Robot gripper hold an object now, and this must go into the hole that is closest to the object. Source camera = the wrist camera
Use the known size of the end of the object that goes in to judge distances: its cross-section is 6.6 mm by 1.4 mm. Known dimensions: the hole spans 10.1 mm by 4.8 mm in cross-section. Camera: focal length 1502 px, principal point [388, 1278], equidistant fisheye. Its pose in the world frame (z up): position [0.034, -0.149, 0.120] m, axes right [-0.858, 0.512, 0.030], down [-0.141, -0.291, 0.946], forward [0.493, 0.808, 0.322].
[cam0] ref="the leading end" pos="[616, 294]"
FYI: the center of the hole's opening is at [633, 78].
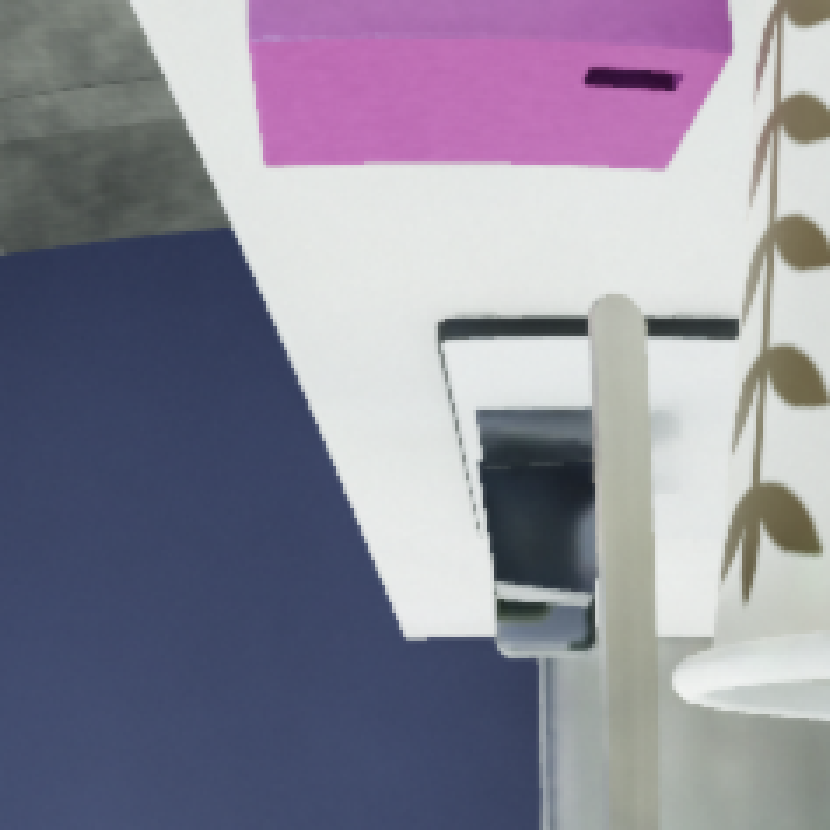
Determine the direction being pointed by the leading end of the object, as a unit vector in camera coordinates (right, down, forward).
[-0.03, -0.94, -0.33]
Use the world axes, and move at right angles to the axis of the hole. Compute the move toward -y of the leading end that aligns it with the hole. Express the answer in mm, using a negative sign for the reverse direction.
1
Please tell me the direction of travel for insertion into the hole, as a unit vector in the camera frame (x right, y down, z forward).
[-0.03, -0.95, -0.32]
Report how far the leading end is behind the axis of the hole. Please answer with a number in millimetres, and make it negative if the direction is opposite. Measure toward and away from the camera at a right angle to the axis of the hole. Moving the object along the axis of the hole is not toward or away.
2
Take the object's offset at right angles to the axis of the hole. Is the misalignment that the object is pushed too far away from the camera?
Yes
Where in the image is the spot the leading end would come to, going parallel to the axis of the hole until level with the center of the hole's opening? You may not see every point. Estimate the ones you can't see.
[603, 87]
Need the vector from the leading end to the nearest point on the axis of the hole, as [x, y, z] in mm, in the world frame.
[-3.7, -0.7, 0.0]
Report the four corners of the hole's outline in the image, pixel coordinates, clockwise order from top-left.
[588, 66], [685, 73], [676, 91], [582, 85]
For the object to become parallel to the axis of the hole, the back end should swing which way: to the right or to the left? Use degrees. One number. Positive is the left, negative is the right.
0
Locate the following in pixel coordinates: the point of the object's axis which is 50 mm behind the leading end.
[630, 754]
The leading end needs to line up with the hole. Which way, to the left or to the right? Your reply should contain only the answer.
Right
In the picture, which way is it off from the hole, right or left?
left
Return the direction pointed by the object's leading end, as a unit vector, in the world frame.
[0.00, 0.00, -1.00]
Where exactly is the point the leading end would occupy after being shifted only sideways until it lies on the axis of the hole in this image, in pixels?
[646, 288]
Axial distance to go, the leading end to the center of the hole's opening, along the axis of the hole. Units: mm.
26 mm
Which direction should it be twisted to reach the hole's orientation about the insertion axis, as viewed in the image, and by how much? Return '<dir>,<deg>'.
counterclockwise,26
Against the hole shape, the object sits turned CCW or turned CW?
CW
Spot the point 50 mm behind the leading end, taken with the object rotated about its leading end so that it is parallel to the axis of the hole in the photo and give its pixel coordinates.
[630, 754]
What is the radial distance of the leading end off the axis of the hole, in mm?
4 mm
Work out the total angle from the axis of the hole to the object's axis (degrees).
0 degrees
